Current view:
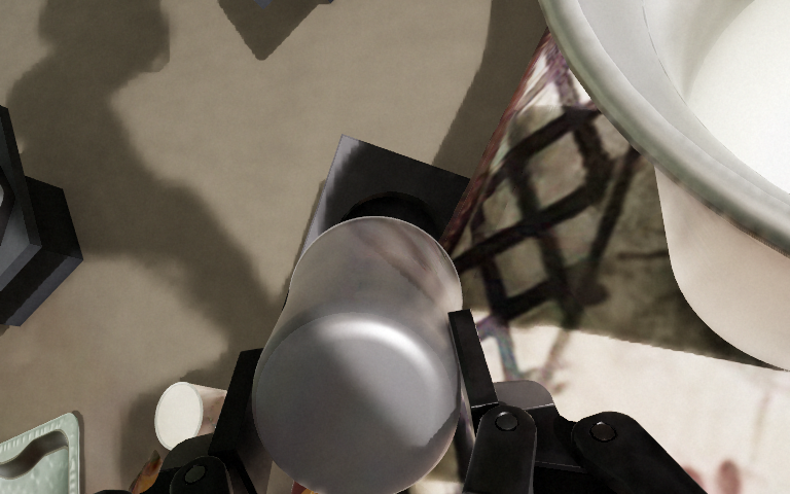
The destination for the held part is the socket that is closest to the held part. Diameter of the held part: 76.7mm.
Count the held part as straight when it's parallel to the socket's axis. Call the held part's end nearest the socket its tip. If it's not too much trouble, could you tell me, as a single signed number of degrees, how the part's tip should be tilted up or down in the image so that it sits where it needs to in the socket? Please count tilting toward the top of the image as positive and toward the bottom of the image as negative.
-8°

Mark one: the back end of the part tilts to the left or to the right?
left

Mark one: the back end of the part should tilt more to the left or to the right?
right

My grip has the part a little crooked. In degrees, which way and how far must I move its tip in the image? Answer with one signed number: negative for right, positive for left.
5°

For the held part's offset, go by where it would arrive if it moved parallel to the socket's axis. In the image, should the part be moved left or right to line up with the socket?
Right

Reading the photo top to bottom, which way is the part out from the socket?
Toward the bottom
